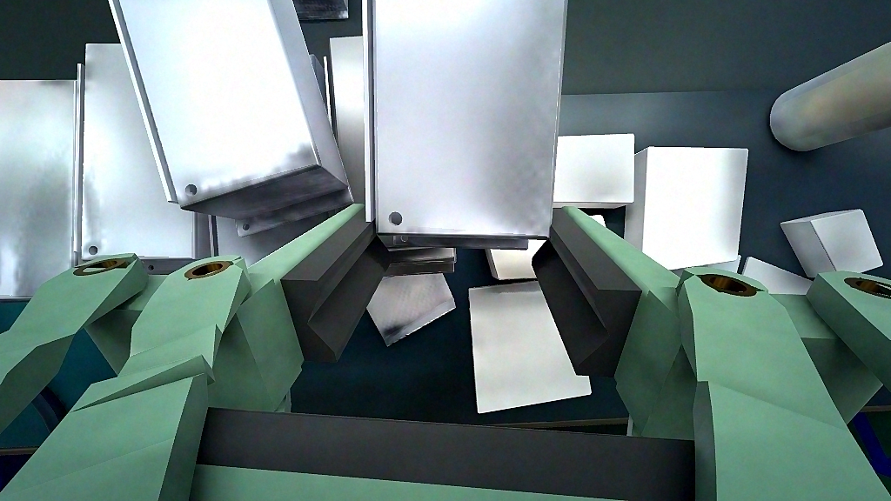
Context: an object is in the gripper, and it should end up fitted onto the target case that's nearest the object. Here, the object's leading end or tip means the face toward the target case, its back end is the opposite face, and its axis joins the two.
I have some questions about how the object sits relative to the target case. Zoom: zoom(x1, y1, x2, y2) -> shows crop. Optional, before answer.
zoom(200, 0, 640, 440)
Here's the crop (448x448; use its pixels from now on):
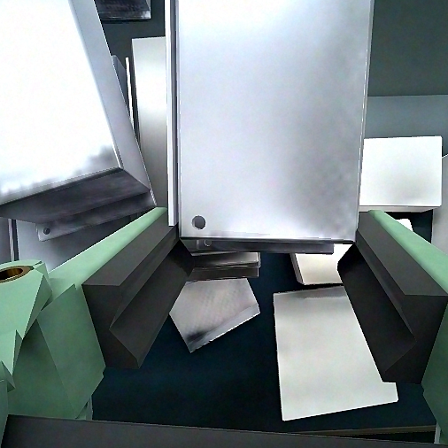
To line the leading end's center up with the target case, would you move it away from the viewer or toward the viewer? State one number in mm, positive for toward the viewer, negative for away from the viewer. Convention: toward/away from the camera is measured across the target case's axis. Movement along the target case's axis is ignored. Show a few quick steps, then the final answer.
Leading end at (268,103), target case at (194,141)
Gap along the axis ≈ 25.1 mm
Pushed straight on, it lands at (263,133)
Its miss has a component of 0.3 px away from the viewer
Scale that way ≈ 2.2 px/mm
Offset = 0.3 / 2.2 = 0.1 mm
Answer: 0.1
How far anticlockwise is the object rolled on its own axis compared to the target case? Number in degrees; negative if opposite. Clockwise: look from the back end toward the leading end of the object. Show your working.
Across its leading end, its midline runs from (196,103) to (342,102)
Matched to the target case, that would run from (196,112) to (343,93)
So it's rolled about 6° clockwise
Answer: -6
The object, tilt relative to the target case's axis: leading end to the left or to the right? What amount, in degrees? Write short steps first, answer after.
Leading end at (268,103)
30 mm back along its center line: (265,60)
If it were straight, that would be at (277,41)
The difference has a component of 13.5 px to the left
At about 3.78 px/mm, that's 13.5 / 3.78 = 3.6 mm
Its back end leans asin(3.6 / 30) = 7° that way, so its leading end points to the right
Answer: 7 degrees right
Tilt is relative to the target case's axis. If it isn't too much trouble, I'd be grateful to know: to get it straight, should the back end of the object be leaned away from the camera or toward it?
Away
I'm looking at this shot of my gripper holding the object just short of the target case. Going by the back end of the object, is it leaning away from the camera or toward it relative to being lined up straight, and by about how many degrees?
Toward the camera, 8°
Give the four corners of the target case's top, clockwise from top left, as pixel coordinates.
(129,36), (241,28), (260,248), (146,257)
